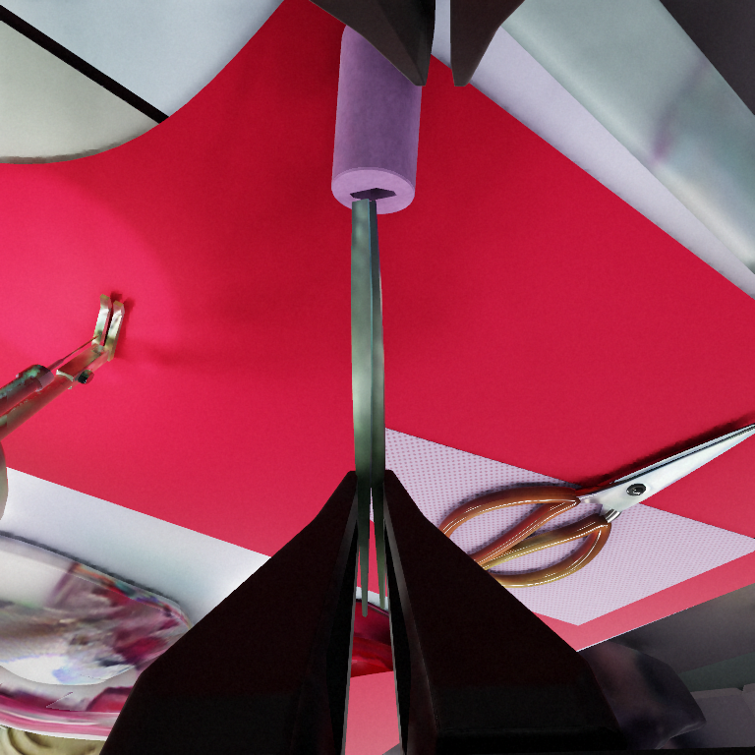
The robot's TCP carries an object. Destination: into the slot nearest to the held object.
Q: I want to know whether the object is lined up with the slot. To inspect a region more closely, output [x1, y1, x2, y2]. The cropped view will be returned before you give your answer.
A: [310, 160, 470, 320]
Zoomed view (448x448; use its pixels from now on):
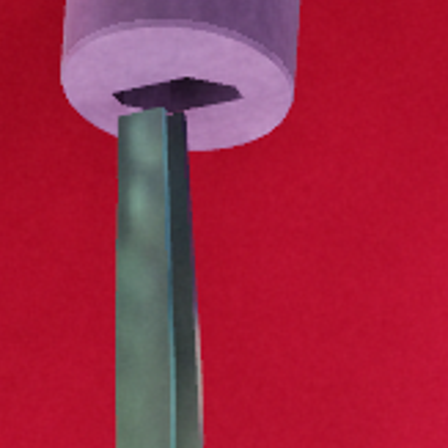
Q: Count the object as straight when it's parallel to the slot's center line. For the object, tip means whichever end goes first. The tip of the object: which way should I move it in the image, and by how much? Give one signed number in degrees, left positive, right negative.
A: -5°
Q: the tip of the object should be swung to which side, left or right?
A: right
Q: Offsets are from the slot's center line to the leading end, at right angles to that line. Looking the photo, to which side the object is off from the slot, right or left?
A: Left
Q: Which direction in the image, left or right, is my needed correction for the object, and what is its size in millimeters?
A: Right, 2.4 mm
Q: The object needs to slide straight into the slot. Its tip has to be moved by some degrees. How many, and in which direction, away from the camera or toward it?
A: 6 degrees, away from the camera.
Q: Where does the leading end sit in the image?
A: (151, 112)
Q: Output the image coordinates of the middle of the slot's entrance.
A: (177, 95)
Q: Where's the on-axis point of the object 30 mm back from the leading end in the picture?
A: (158, 419)
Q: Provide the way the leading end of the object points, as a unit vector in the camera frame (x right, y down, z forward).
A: [-0.02, -1.00, -0.10]
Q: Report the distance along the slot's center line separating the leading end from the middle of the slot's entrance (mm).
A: 1.9 mm
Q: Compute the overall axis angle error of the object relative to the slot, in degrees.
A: 8°
